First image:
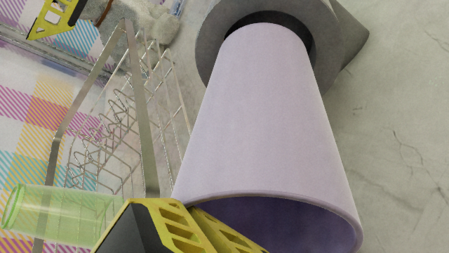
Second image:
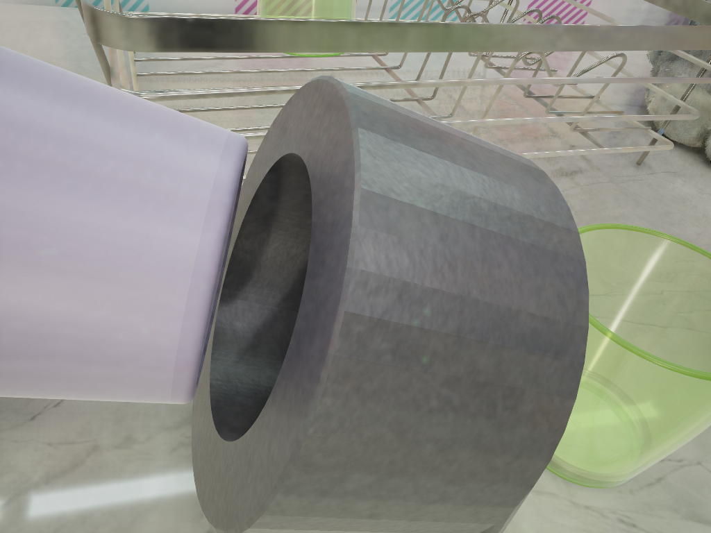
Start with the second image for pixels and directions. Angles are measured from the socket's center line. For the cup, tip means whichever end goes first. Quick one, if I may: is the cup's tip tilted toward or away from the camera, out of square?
Toward
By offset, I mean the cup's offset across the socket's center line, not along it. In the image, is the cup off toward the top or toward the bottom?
Top
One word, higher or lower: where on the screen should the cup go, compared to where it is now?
lower
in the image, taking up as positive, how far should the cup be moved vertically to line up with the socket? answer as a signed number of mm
-3.6 mm
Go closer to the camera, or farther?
Farther.
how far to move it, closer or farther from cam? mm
farther, 2.6 mm
